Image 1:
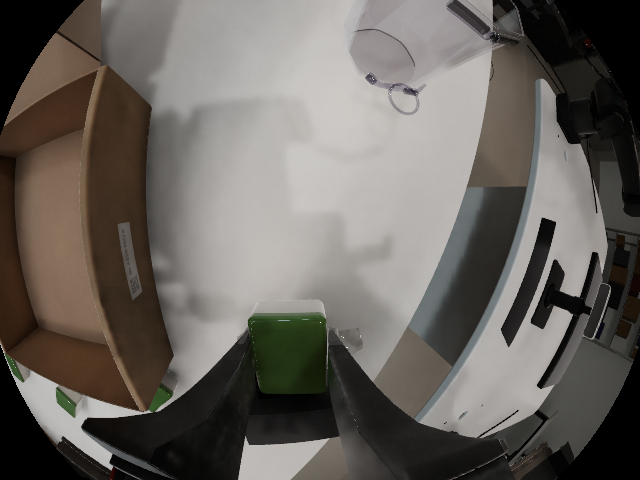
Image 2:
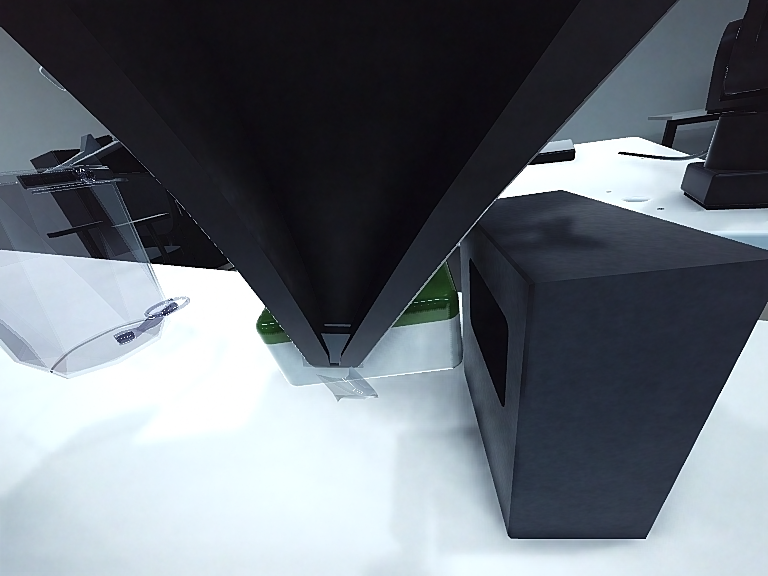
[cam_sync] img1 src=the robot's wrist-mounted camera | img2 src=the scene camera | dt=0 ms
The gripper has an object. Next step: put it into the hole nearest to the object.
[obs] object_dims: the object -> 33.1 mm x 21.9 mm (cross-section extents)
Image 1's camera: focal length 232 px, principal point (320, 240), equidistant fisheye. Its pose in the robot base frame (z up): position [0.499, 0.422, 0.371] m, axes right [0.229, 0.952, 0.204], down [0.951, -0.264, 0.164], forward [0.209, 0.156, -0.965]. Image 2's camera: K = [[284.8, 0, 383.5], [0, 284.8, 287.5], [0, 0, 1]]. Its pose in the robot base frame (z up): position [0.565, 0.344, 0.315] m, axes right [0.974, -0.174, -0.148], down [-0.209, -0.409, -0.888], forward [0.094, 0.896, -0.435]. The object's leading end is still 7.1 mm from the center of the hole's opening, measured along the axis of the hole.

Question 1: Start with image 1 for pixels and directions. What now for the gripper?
Tilt the object's back end 3 degrees towards the camera, pivoting on its leading end. Turn it 8 degrees counterclockwise, as seen from its back end. Shift the object 5.6 mm left and 6.6 mm away from the camera. Then slide it straight in.
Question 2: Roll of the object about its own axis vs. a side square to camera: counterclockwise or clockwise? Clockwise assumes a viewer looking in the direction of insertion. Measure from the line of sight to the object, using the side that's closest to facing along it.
clockwise
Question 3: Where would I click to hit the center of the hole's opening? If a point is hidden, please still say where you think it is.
(283, 383)
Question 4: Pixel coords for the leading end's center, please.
(294, 382)
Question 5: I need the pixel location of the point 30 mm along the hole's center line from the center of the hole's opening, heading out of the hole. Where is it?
(279, 341)
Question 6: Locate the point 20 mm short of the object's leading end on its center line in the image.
(291, 352)
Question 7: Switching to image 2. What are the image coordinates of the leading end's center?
(450, 292)
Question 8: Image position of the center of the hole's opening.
(484, 323)
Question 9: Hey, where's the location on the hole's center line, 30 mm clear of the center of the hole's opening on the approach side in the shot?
(365, 333)
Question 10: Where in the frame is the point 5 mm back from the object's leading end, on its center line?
(430, 295)
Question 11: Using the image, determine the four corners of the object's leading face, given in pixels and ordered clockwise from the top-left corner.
(437, 228), (460, 296), (465, 369), (444, 289)
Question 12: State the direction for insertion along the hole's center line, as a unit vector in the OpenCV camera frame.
[0.99, -0.11, -0.12]
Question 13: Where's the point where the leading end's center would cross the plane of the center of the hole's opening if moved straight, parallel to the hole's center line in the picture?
(478, 289)
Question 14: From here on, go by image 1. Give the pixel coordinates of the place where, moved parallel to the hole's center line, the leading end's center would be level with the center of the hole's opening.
(294, 390)
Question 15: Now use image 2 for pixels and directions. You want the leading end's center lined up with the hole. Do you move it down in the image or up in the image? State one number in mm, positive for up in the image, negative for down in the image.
-8.5
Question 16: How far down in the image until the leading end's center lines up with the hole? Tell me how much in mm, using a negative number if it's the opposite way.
8.5
